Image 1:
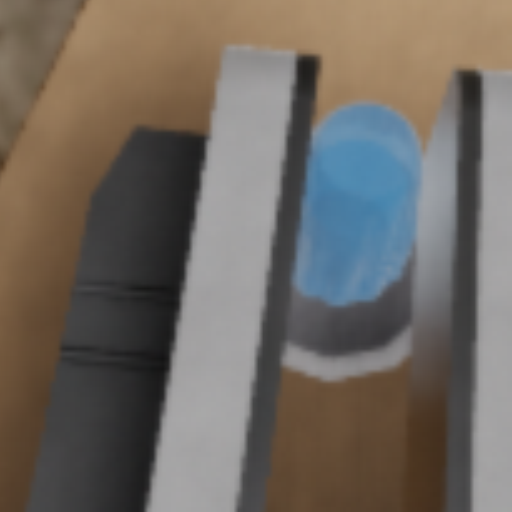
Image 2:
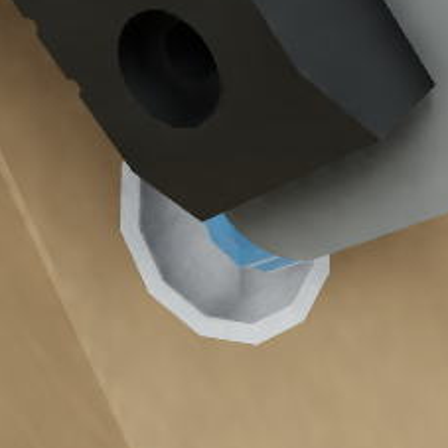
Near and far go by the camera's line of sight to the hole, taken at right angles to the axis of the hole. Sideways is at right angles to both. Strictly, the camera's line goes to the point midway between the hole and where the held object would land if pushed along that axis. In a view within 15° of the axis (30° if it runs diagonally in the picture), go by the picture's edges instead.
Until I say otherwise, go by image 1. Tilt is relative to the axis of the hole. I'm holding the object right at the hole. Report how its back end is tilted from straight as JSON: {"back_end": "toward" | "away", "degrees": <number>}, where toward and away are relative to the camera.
{"back_end": "away", "degrees": 5}

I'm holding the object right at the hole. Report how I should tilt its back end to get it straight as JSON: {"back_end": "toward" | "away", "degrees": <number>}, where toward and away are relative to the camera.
{"back_end": "toward", "degrees": 5}
